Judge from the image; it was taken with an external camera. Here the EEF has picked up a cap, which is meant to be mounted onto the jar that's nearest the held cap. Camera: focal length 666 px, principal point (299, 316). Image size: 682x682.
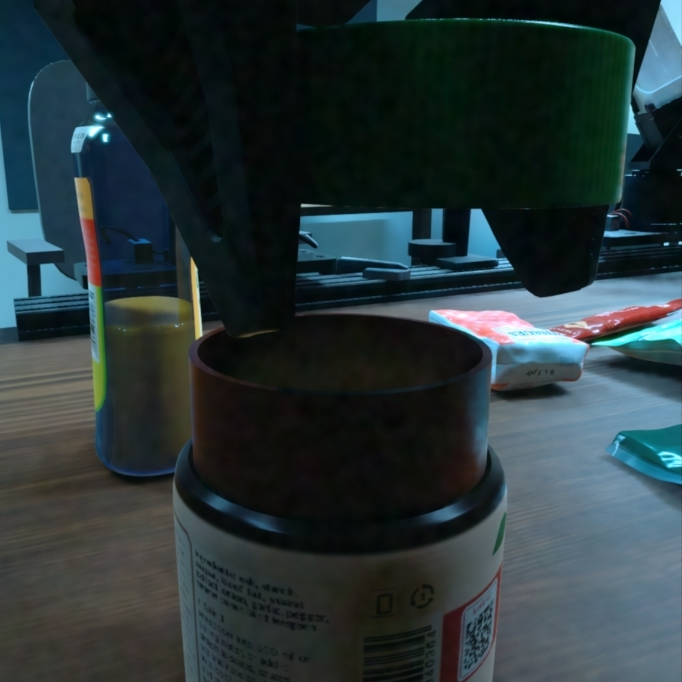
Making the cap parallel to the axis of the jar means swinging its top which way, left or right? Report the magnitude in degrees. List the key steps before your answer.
Lower end at (417, 195)
20 mm back along its center line: (422, 80)
If it were straight, that would be at (420, 81)
The difference has a component of 1.8 px right
At about 5.73 px/mm, that's 1.8 / 5.73 = 0.3 mm
Its top leans asin(0.3 / 20) = 1° that way, so its lower end points left
Final answer: left, 1 degree
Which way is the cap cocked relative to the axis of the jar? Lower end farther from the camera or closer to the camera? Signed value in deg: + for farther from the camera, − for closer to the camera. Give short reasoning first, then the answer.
If it were straight, the cap would be seen about 87° from end-on
It's seen about 87° from end-on
Its top leans 87 - 87 = 0°
Final answer: 0
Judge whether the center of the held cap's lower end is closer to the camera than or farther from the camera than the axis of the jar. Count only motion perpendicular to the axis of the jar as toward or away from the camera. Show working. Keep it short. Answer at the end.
Lower end at (417, 195), jar at (338, 345)
Gap along the axis ≈ 29.3 mm
Pushed straight on, it lands at (412, 349)
Its miss has a component of 2.7 px closer to the camera
Scale that way ≈ 1.36 px/mm
Offset = 2.7 / 1.36 = 2.0 mm
Final answer: closer
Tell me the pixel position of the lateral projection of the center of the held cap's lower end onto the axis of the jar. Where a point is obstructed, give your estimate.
(338, 195)
